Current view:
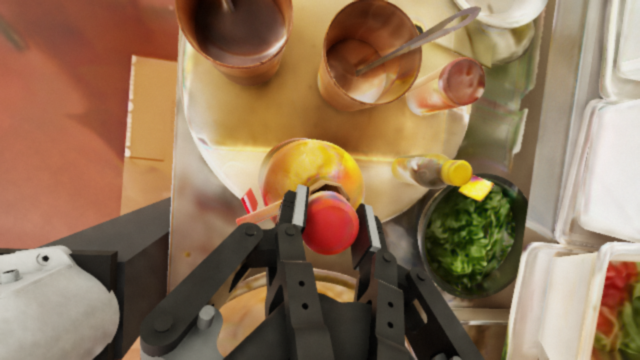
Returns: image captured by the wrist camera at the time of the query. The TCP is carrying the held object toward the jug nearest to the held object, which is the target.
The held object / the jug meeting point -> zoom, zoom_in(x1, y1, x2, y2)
zoom_in(240, 130, 370, 260)
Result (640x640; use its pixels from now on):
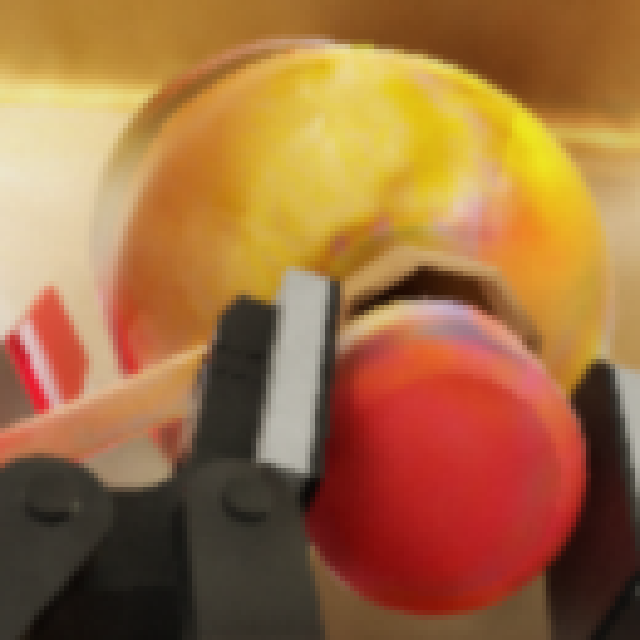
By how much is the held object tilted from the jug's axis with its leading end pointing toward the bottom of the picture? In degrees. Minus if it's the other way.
-7
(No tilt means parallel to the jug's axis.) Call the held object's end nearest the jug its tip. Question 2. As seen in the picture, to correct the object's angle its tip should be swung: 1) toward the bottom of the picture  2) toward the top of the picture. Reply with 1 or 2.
1
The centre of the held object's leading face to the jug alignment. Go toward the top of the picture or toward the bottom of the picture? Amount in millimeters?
Up, 7.8 mm
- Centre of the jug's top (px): (439, 362)
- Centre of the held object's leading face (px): (419, 426)
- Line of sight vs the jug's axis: 15 degrees
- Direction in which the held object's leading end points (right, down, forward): [-0.13, -0.20, 0.97]
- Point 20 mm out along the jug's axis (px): (471, 388)
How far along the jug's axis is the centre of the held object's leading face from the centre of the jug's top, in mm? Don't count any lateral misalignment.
Can't tell exactly from nearly end-on: probably 0 to 13 mm. A side view would settle it.
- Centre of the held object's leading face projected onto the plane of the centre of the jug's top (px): (413, 419)
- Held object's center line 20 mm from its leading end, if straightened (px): (450, 461)
